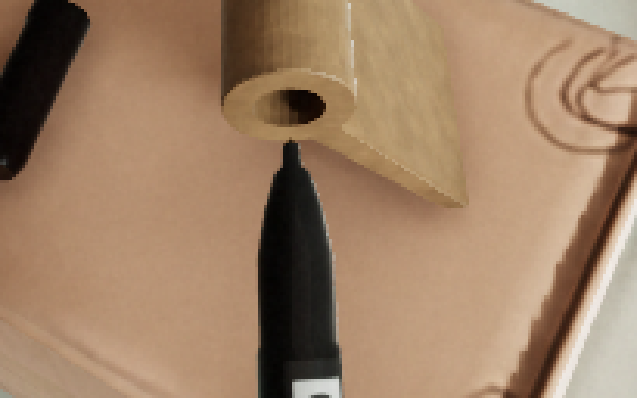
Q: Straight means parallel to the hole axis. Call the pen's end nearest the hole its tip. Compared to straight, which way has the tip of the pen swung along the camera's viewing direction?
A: Toward the camera
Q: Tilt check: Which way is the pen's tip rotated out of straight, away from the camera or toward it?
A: The tip is rotated 17° toward the camera.
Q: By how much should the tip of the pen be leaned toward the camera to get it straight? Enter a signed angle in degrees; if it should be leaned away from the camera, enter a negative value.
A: -17°
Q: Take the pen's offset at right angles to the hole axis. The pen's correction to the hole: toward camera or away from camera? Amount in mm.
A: Away from camera, 7.8 mm.
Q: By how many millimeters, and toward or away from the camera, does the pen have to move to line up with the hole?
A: 7.8 mm away from the camera.
